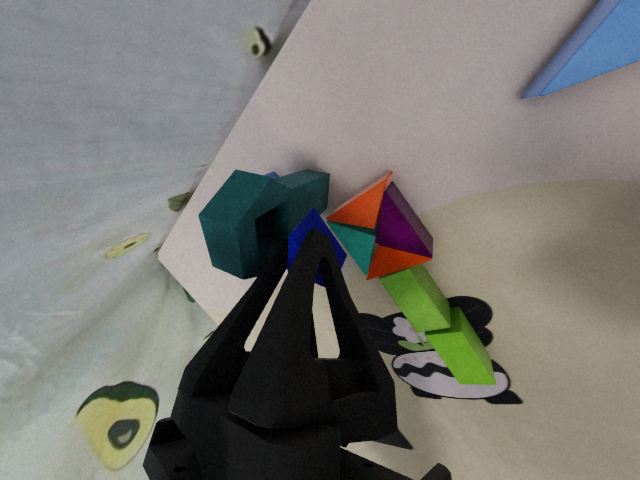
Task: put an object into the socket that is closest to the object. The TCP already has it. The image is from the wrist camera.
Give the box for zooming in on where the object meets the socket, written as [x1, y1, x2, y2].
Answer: [230, 170, 360, 300]
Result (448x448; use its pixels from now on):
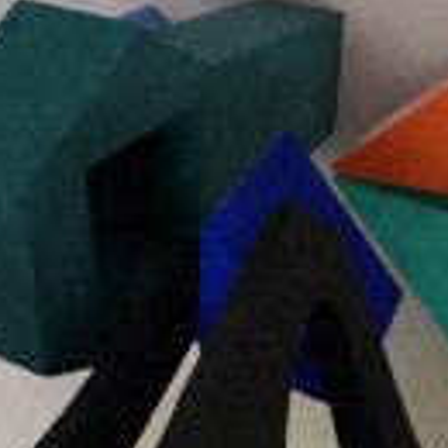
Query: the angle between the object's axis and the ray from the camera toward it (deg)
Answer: 73°
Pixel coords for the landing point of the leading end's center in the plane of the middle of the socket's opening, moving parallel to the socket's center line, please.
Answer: (159, 212)
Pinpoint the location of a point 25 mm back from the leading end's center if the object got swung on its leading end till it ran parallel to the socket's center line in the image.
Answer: (383, 283)
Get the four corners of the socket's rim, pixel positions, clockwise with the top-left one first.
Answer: (83, 169), (198, 102), (201, 242), (102, 327)
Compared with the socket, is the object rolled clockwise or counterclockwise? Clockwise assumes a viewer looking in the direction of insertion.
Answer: counterclockwise
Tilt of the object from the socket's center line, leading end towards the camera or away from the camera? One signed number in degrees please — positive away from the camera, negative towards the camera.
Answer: -8
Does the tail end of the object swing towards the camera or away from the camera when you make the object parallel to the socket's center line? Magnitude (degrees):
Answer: towards, 8°
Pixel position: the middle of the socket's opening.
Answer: (152, 211)
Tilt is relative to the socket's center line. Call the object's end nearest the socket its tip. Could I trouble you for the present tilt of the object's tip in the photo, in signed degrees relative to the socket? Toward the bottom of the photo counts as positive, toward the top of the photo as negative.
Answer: -4°
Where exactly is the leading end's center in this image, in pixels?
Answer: (240, 237)
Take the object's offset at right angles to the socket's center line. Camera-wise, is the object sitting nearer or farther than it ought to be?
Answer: farther
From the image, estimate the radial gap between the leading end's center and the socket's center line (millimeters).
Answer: 2.3 mm
